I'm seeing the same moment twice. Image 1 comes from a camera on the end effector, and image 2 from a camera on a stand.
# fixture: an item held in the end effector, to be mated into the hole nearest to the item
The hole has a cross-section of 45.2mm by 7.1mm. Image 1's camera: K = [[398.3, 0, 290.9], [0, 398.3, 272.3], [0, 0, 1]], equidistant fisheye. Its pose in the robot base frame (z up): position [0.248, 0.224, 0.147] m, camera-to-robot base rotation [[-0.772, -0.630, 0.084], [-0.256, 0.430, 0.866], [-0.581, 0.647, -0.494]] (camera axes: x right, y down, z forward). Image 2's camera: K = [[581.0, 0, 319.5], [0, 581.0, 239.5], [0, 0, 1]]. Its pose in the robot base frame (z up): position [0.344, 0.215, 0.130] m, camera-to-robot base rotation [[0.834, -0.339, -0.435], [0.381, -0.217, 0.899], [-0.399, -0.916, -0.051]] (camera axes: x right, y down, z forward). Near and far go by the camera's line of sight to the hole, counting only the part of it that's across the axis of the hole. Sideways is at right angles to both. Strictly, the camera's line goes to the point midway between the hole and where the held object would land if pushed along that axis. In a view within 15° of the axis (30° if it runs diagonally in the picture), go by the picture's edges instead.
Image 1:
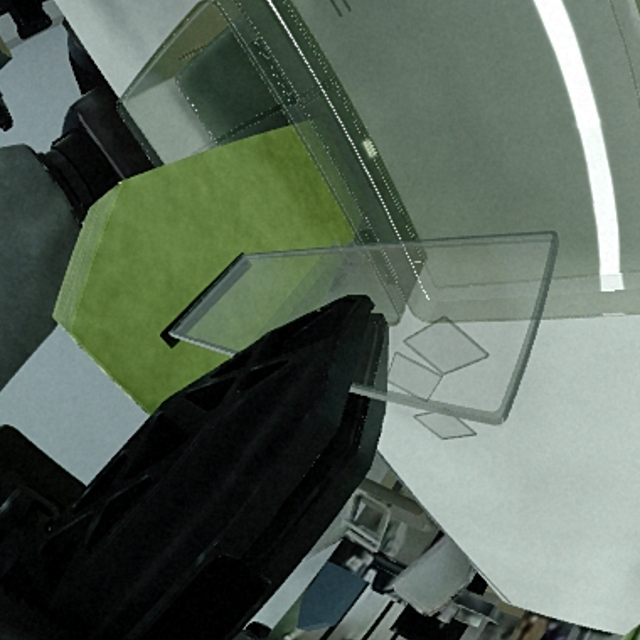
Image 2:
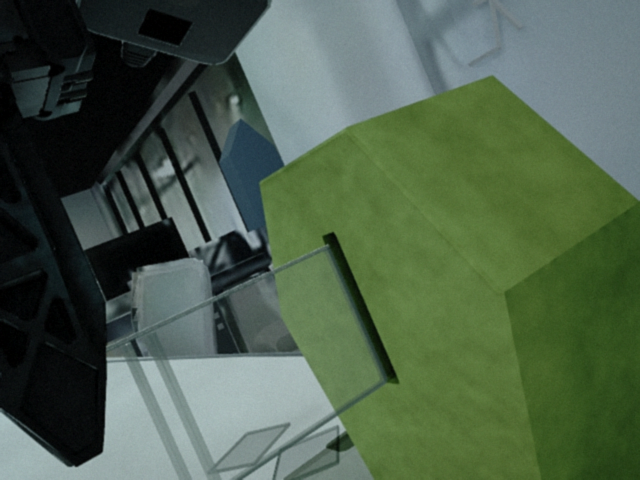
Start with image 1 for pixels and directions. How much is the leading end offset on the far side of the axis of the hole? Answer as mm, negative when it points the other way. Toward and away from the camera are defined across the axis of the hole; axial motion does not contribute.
-1.8
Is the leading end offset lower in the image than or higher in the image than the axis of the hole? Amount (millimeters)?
1.7 mm higher
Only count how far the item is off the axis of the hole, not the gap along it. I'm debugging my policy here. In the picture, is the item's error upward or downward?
Upward
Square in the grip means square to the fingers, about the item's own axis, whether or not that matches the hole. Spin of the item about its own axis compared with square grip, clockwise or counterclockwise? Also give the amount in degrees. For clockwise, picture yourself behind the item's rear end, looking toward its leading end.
1.4° counterclockwise
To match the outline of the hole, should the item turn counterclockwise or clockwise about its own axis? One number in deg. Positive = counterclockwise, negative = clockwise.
-2.0
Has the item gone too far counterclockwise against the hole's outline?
Yes
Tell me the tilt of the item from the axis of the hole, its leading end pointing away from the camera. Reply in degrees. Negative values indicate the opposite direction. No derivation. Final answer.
1.0
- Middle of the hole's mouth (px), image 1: [208, 298]
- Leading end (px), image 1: [208, 293]
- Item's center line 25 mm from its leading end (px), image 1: [245, 296]
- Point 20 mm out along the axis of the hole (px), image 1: [237, 300]
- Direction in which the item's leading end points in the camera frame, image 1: [-0.63, 0.01, 0.78]
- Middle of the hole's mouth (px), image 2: [360, 309]
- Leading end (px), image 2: [357, 313]
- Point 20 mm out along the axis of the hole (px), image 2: [302, 342]
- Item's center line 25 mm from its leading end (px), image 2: [281, 355]
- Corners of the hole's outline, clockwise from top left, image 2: [321, 236], [334, 231], [400, 384], [385, 382]
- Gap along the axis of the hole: 3.0 mm
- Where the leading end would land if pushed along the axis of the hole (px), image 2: [365, 308]
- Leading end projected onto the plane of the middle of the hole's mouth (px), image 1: [204, 293]
